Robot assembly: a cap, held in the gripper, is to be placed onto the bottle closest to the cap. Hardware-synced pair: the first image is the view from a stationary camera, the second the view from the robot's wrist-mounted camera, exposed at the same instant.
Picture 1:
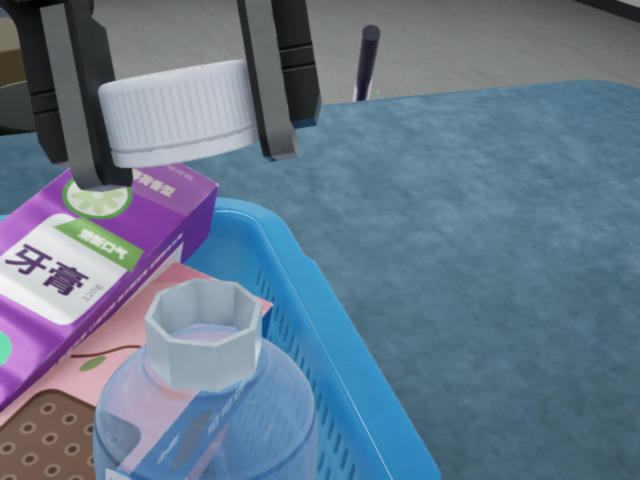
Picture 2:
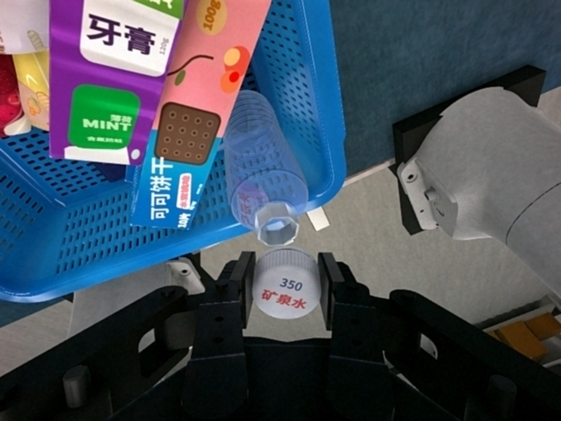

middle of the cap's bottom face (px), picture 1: [190, 150]
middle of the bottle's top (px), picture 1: [205, 310]
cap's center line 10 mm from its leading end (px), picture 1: [180, 104]
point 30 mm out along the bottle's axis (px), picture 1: [202, 196]
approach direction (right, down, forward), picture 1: [-0.06, 0.86, 0.51]
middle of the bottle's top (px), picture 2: [278, 232]
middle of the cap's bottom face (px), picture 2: [286, 271]
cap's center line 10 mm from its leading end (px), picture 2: [286, 284]
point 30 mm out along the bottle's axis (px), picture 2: [289, 270]
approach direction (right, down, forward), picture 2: [-0.20, -0.65, 0.73]
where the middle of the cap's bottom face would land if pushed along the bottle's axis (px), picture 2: [273, 223]
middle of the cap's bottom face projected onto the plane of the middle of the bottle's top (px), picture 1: [194, 289]
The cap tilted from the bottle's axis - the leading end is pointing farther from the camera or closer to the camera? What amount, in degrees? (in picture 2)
17 degrees farther
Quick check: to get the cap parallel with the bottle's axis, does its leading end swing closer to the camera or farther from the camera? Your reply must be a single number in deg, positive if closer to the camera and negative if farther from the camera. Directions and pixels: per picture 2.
+17
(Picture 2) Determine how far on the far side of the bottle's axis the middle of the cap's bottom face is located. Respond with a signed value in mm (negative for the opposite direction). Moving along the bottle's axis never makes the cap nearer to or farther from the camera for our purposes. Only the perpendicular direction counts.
-9.0
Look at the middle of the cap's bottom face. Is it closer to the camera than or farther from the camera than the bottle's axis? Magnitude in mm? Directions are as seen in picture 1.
8.8 mm farther
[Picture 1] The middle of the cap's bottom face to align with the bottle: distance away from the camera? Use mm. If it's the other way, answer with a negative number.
-8.8
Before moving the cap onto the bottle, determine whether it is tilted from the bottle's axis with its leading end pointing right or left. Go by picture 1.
right
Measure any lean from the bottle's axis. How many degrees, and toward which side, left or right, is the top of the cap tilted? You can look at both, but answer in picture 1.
11 degrees, left
